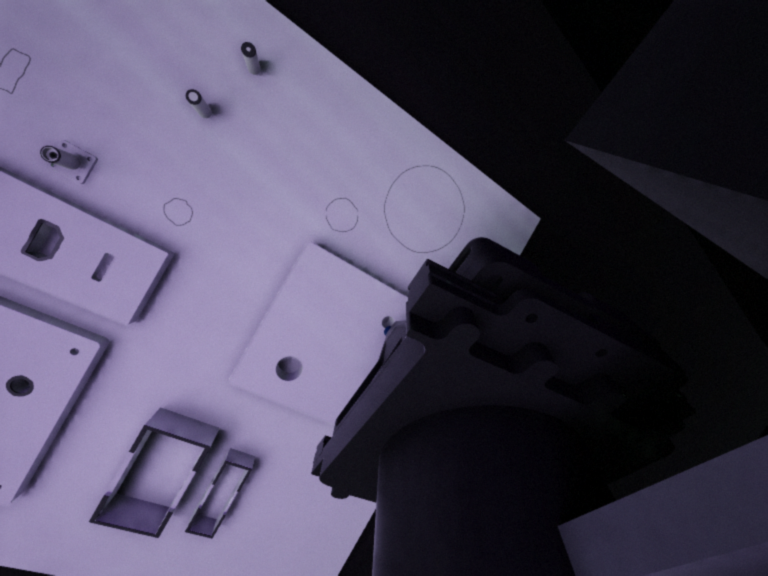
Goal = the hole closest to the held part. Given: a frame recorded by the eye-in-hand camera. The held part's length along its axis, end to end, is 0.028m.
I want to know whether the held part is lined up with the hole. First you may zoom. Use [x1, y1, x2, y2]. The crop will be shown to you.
[340, 270, 440, 370]
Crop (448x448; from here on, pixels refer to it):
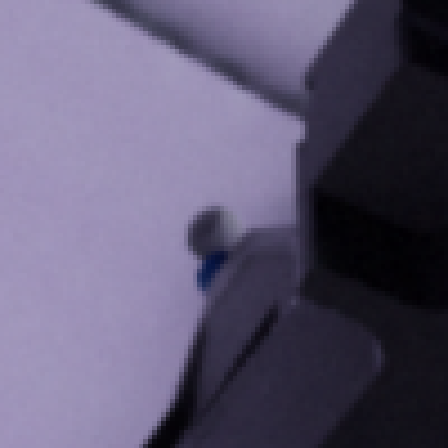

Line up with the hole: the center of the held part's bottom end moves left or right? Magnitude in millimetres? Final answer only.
0.0 mm

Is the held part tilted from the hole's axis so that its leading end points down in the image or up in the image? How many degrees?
Hard to tell from this view: somewhere between 28.0° up and 31.0° down. A closer look or another angle would help.

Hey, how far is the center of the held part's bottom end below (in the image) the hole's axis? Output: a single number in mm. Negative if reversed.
5.8

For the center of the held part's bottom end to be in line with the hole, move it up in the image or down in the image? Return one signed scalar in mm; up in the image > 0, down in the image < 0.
5.8
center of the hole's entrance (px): (215, 235)
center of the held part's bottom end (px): (219, 275)
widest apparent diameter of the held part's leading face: 51 px
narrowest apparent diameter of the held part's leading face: 47 px
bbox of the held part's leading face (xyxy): [196, 250, 243, 299]
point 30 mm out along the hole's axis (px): (272, 289)
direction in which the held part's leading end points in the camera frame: [-0.30, -0.07, 0.95]
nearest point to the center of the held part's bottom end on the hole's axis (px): (219, 239)
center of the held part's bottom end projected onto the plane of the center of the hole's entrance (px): (215, 270)
